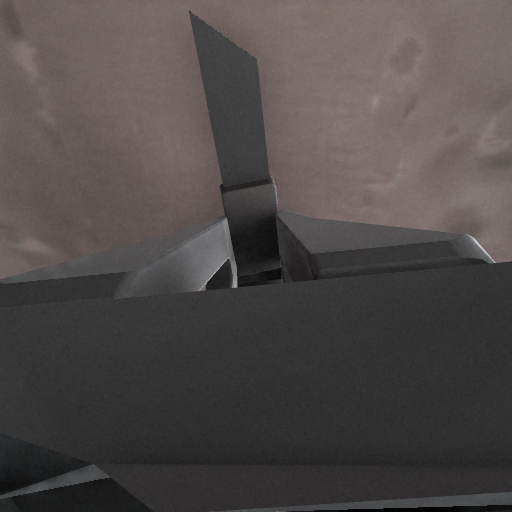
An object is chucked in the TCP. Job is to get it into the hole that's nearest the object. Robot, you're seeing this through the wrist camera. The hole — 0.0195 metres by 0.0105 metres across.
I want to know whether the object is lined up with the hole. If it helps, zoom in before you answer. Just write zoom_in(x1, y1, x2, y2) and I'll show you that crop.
zoom_in(160, 140, 360, 340)
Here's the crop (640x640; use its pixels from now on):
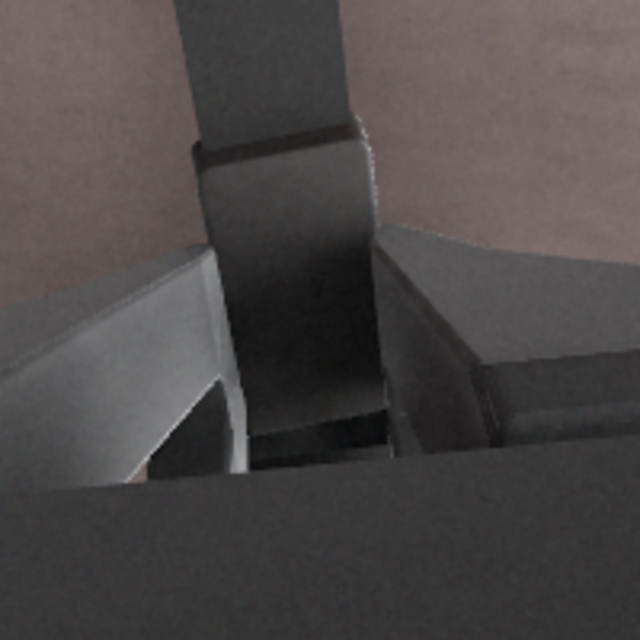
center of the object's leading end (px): [318, 407]
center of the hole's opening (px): [320, 413]
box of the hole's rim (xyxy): [217, 365, 430, 464]
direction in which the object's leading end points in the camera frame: [0.11, 0.73, 0.67]
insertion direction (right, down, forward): [0.10, 0.74, 0.66]
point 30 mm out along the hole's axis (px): [286, 142]
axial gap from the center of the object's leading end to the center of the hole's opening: 1.3 mm
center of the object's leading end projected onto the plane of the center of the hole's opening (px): [319, 417]
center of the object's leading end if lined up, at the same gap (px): [319, 403]
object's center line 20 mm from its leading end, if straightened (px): [296, 234]

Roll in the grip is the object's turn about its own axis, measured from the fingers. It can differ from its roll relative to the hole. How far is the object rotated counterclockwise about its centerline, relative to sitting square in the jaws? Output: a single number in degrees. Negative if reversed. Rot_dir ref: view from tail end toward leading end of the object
9

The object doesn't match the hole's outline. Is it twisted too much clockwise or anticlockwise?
anticlockwise

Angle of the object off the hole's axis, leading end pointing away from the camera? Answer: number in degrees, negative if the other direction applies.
1

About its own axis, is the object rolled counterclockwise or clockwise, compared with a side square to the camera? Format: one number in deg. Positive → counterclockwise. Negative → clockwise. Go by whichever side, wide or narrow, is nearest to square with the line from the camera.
5

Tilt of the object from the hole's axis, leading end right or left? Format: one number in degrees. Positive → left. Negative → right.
-1
